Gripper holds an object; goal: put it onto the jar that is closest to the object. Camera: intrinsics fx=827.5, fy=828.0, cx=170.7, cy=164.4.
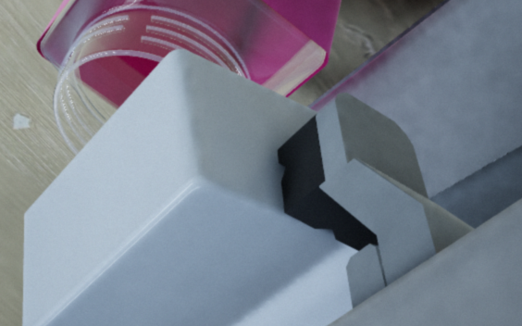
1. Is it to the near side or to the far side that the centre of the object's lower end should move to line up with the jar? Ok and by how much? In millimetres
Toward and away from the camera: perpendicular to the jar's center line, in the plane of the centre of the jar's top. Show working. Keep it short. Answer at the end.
Leading end at (204, 182), jar at (142, 129)
Gap along the axis ≈ 15.4 mm
Pushed straight on, it lands at (220, 133)
Its miss has a component of 24.5 px to the near side
Scale that way ≈ 3.21 px/mm
Offset = 24.5 / 3.21 = 7.6 mm
Final answer: Far side, 7.6 mm

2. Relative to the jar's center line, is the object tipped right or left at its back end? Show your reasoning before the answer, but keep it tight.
Leading end at (204, 182)
20 mm back along its center line: (218, 264)
If it were straight, that would be at (180, 256)
The difference has a component of 39.2 px right
At about 5.26 px/mm, that's 39.2 / 5.26 = 7.5 mm
Its back end leans asin(7.5 / 20) = 22° that way, so its leading end points left
Final answer: Right
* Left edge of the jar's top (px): (51, 94)
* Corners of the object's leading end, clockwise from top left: (175, 43), (394, 147), (225, 279), (19, 216)
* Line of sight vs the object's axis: 52°
